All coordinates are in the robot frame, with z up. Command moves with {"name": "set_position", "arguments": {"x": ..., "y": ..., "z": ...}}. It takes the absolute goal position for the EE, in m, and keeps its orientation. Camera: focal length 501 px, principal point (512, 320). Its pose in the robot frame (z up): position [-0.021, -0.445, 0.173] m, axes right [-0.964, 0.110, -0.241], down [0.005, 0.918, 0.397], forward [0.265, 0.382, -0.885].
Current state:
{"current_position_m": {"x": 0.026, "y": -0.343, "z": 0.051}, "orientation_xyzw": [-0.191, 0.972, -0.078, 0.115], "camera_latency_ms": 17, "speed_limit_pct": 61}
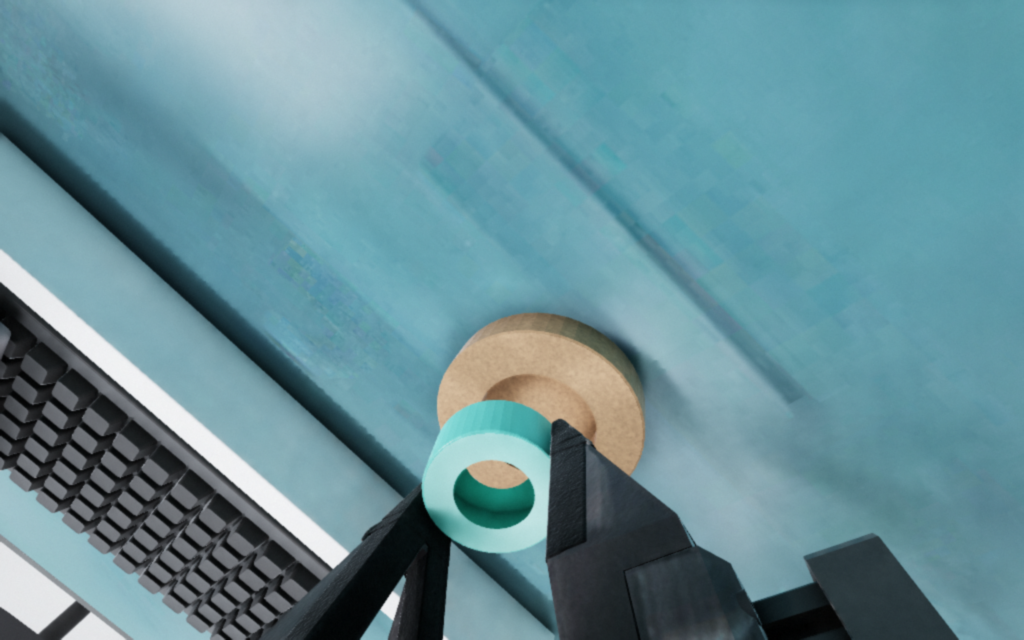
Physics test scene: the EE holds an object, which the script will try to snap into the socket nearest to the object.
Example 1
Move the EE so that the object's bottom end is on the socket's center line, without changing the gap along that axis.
{"name": "set_position", "arguments": {"x": 0.021, "y": -0.334, "z": 0.051}}
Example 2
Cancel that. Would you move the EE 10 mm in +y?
{"name": "set_position", "arguments": {"x": 0.026, "y": -0.333, "z": 0.051}}
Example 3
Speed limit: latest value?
61%
